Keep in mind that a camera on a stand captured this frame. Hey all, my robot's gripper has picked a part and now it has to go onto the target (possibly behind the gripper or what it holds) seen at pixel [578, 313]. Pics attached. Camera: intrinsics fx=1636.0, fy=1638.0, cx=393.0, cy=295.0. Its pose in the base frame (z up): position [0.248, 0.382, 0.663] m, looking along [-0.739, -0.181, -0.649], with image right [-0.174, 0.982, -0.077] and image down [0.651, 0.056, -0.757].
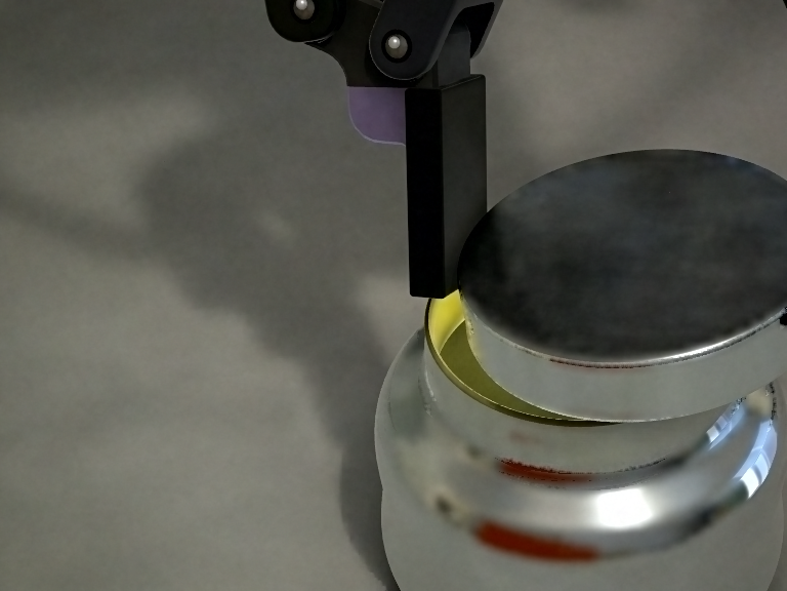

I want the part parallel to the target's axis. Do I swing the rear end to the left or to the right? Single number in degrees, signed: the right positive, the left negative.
7.0
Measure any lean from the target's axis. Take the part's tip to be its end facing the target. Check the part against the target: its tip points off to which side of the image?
Right
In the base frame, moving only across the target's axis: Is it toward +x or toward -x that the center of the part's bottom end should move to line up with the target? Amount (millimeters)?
-x, 6.0 mm
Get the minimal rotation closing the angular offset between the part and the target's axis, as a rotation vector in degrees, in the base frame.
[-7, 3, 0]
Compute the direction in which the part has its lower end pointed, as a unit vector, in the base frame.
[0.05, 0.13, -0.99]
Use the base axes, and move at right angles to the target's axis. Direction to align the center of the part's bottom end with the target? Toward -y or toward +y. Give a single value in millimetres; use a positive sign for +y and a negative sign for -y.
-12.1
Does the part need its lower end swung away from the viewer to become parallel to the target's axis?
yes
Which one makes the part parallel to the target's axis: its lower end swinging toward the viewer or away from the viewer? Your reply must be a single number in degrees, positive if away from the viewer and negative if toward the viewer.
3.6
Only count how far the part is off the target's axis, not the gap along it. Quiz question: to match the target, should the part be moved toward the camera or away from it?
Away from it
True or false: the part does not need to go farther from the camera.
False
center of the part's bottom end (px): [643, 303]
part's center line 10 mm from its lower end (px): [637, 258]
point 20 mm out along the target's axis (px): [578, 228]
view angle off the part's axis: 52.7°
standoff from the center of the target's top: 8.5 mm
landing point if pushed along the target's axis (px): [642, 338]
